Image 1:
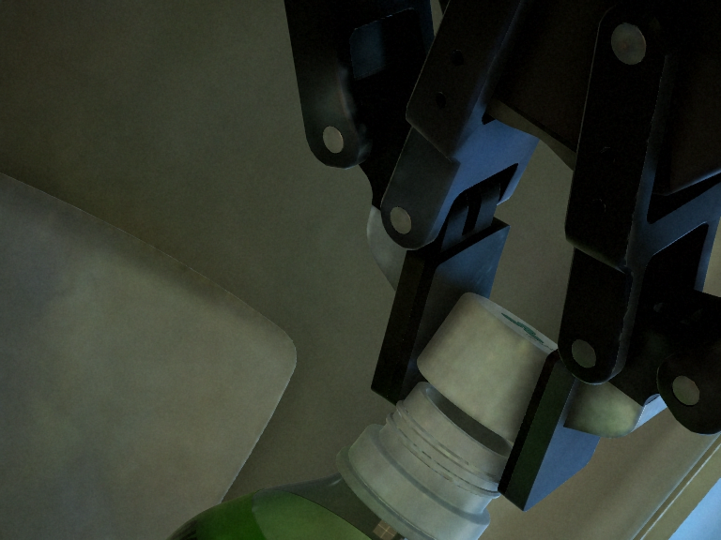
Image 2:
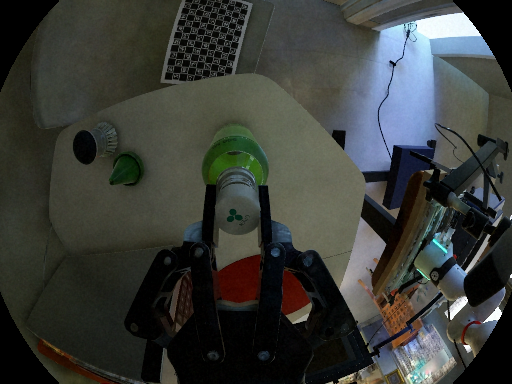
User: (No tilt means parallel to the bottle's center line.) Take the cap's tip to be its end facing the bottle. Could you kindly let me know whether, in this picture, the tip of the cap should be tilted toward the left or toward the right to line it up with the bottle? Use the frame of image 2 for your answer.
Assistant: The tip should be tilted toward the left.

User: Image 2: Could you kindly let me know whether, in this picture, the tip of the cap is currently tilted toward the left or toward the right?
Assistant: The tip is tilted toward the right.

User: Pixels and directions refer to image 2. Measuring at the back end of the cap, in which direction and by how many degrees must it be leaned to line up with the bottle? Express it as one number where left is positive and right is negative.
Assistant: -3°

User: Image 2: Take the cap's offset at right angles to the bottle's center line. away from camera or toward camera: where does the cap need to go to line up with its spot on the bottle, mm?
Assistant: toward camera, 2.3 mm

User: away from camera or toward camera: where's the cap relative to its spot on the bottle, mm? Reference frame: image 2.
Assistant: away from camera, 2.3 mm

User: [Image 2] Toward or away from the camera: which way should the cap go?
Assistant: Toward the camera
